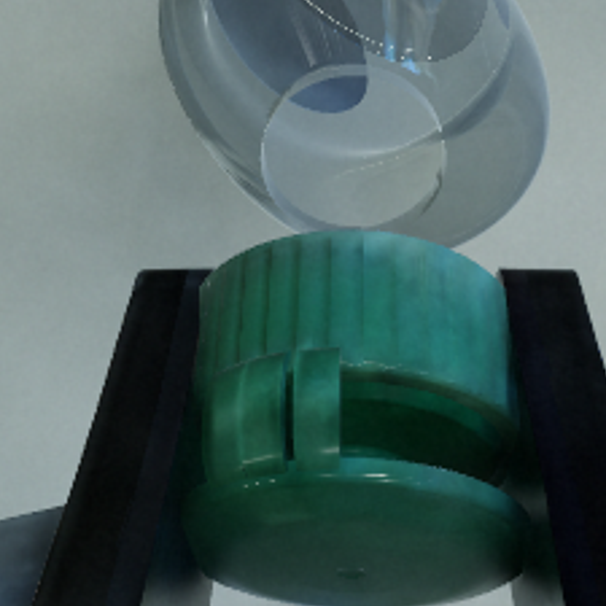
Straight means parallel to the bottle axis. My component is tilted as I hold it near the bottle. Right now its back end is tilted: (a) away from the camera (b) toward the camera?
a
